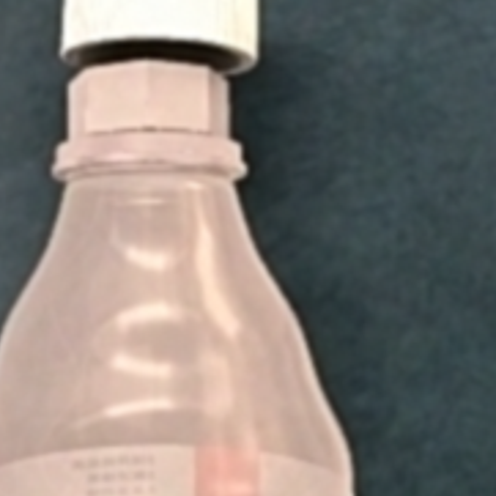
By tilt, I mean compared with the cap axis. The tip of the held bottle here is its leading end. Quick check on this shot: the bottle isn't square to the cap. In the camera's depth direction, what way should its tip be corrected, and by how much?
Toward the camera, 4°
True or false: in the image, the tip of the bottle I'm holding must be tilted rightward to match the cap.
True
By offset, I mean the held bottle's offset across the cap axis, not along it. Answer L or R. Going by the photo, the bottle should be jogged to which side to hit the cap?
R
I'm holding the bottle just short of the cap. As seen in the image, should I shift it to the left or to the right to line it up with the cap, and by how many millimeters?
To the right, 1.6 mm
